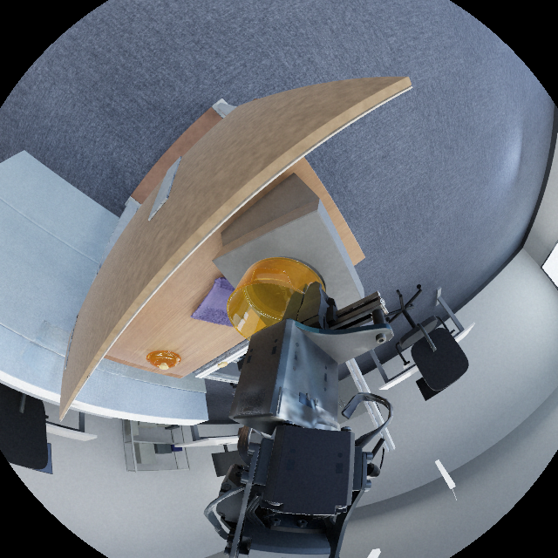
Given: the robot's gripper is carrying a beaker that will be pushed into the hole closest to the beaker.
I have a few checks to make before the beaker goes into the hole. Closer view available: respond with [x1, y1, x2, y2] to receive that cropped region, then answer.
[170, 170, 370, 370]
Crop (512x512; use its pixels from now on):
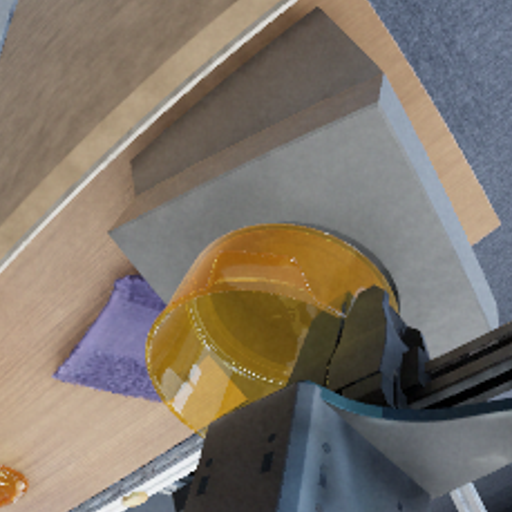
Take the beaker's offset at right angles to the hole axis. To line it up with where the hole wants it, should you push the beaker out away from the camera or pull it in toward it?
Push out
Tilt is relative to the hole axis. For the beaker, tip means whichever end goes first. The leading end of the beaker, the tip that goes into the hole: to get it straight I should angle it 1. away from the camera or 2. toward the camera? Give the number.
2
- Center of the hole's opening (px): [302, 304]
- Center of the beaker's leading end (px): [290, 313]
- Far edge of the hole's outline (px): [283, 365]
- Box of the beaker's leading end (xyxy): [189, 221, 397, 387]
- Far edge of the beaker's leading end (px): [271, 381]
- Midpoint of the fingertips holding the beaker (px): [368, 312]
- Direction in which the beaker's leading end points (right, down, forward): [0.21, -0.59, 0.78]
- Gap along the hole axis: 26.8 mm
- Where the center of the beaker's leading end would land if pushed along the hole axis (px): [304, 269]
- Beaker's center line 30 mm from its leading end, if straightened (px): [272, 372]
